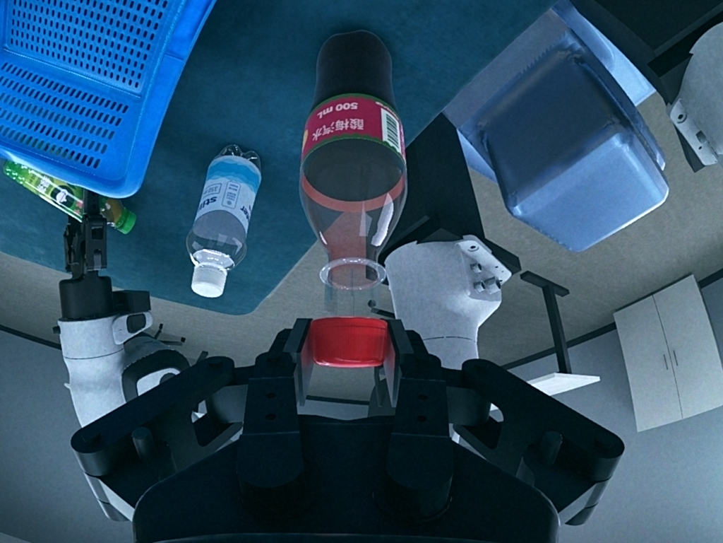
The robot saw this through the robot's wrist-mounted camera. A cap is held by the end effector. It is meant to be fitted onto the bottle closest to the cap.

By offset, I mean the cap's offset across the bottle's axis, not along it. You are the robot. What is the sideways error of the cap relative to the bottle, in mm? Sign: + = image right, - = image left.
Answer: -2 mm
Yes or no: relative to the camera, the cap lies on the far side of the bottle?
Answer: No
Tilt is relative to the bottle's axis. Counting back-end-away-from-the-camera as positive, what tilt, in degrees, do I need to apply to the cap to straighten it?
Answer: -13 degrees
